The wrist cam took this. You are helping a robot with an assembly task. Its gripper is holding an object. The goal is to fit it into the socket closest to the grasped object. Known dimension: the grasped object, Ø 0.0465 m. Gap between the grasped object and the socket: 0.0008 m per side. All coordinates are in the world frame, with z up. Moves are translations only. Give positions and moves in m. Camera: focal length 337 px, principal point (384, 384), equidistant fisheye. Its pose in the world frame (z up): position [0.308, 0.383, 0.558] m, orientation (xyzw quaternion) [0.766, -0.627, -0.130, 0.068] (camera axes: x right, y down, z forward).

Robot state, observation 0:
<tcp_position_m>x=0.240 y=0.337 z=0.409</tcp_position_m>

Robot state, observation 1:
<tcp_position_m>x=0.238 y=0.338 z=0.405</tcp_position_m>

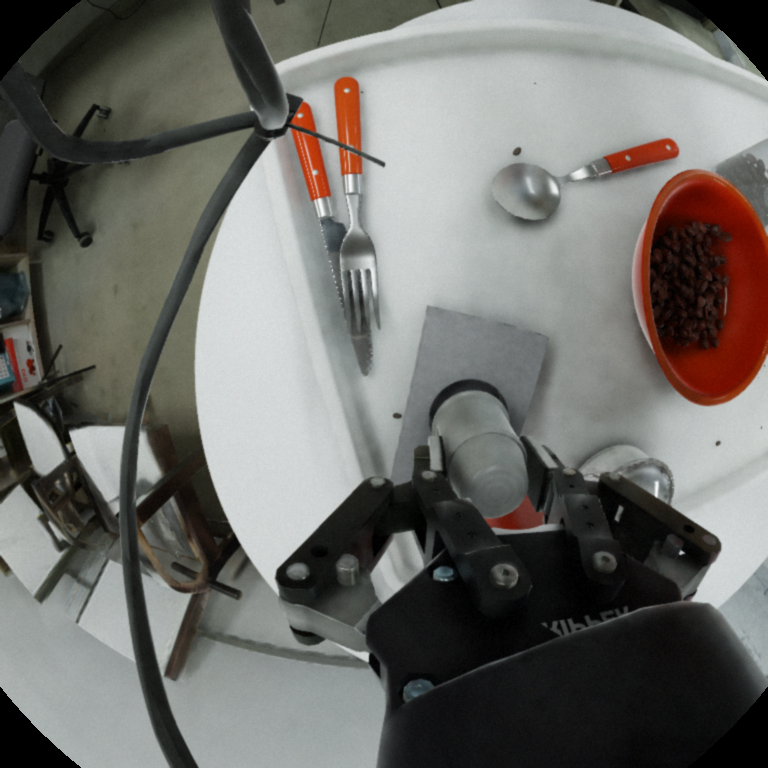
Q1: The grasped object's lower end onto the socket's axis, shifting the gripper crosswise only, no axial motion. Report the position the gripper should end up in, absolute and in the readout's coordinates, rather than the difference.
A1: x=0.242 y=0.340 z=0.405
